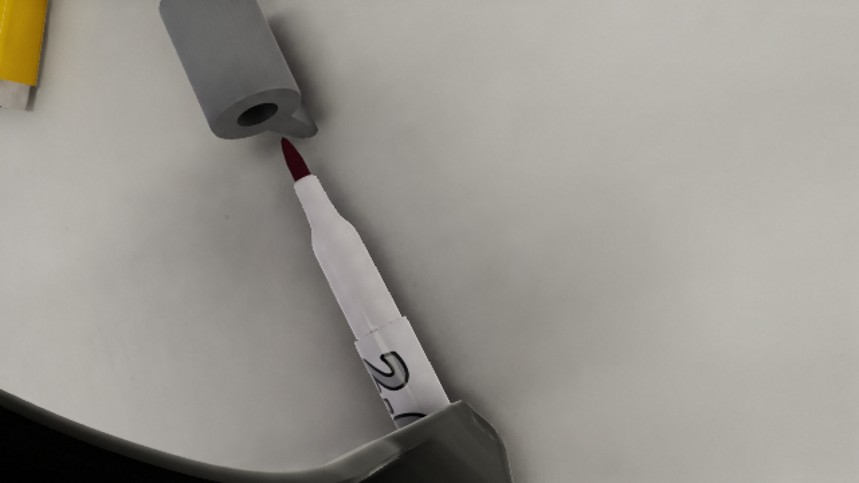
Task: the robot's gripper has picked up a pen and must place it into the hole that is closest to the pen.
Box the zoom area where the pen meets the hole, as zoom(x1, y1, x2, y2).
zoom(180, 80, 390, 290)
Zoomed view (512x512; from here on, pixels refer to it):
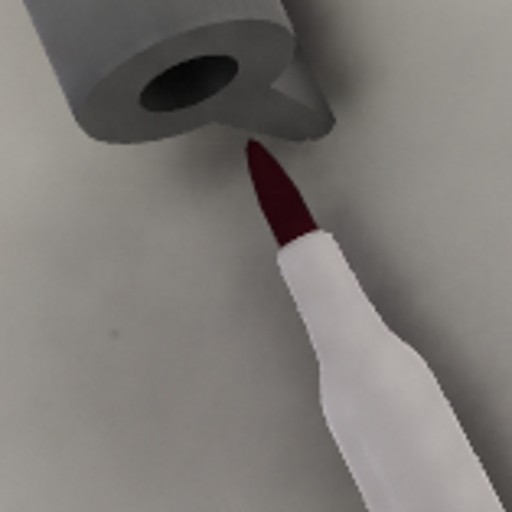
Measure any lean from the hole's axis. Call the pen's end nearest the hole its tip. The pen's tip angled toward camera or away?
toward
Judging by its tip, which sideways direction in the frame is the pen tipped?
Left
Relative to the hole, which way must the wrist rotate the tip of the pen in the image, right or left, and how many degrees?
Right, 2 degrees
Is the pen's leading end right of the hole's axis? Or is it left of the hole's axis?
right
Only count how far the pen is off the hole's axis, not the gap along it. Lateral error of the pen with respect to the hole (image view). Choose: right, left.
Right
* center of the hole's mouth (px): (189,83)
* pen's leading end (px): (249,139)
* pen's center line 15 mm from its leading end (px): (336,311)
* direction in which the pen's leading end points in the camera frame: [-0.46, -0.88, 0.11]
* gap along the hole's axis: 5.9 mm
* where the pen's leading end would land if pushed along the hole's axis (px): (219,73)
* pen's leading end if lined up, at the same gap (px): (219,150)
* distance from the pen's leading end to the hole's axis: 2.5 mm
